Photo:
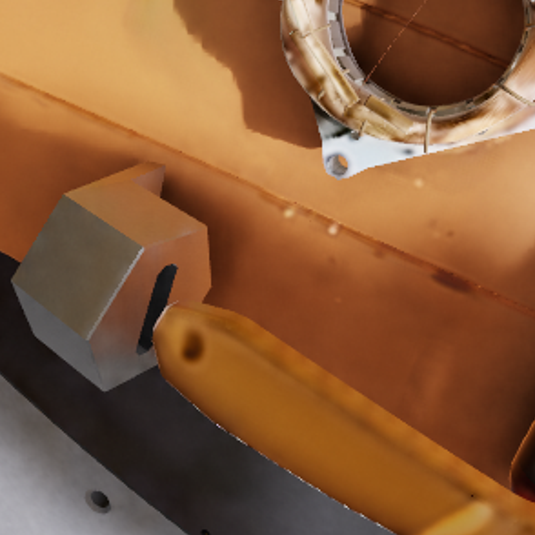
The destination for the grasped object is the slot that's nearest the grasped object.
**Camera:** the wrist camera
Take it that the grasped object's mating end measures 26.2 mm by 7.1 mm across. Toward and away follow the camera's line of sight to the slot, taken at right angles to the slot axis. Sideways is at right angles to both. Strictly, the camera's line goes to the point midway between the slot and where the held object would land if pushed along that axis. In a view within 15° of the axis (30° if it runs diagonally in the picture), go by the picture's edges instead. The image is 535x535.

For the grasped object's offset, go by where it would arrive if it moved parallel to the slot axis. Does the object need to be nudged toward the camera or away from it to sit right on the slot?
Away from it
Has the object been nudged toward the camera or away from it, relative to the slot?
Toward it
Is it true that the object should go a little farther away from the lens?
Yes
